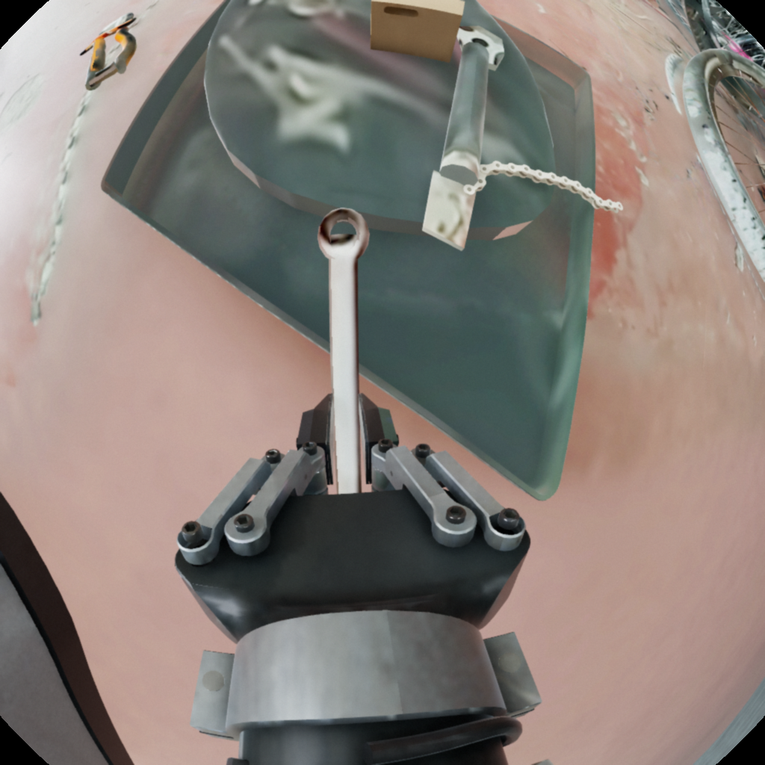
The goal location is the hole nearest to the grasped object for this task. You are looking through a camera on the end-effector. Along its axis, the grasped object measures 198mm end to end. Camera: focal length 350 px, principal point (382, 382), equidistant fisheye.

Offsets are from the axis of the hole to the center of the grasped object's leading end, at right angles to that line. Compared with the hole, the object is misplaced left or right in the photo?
Right
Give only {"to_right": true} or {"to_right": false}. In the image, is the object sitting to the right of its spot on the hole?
{"to_right": true}
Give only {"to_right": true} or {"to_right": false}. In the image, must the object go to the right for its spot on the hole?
{"to_right": false}
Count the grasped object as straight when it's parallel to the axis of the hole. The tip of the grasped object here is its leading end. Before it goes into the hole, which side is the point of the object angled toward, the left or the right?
It's angled toward the left.
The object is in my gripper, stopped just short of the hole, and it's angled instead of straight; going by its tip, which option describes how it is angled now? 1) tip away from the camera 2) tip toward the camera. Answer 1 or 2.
2
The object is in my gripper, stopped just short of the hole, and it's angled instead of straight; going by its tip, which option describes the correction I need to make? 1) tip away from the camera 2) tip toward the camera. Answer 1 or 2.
1
